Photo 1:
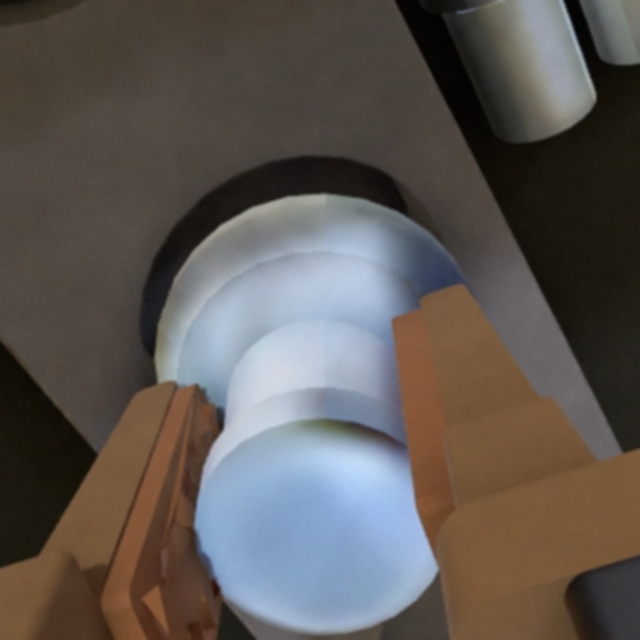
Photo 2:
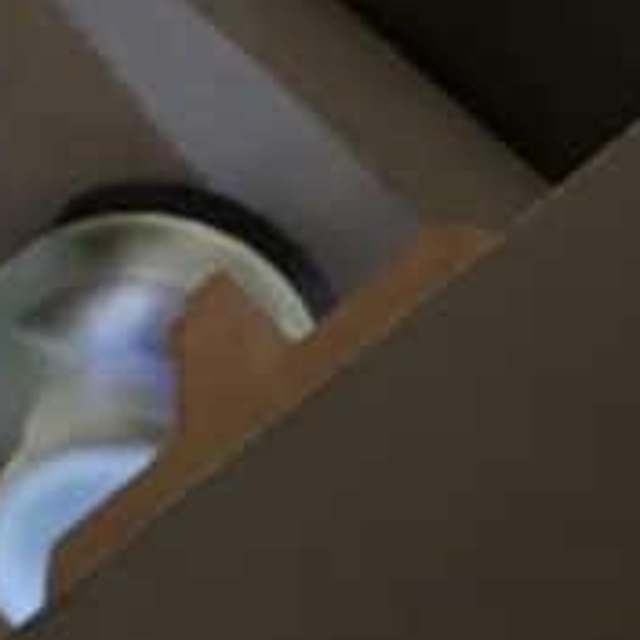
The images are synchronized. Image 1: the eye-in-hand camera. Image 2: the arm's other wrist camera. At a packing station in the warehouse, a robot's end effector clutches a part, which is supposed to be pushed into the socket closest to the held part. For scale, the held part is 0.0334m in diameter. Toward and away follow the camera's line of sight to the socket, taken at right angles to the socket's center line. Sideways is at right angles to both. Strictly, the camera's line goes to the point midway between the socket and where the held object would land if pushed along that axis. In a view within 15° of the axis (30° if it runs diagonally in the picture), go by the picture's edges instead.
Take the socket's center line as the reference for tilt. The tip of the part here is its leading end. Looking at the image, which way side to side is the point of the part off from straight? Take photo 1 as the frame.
Right
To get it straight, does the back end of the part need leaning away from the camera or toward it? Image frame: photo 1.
Away from the camera
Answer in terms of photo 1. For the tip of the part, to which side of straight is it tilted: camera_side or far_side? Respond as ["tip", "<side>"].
["tip", "far_side"]
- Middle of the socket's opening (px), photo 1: (300, 309)
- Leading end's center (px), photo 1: (320, 346)
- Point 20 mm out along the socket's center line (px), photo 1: (361, 398)
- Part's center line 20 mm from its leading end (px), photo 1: (320, 444)
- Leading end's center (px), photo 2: (137, 396)
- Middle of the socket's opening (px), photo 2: (167, 364)
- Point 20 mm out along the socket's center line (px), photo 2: (86, 456)
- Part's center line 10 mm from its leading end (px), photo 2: (131, 439)
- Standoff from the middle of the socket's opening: 8.3 mm
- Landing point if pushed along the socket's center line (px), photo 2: (170, 360)
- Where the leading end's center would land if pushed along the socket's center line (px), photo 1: (297, 312)
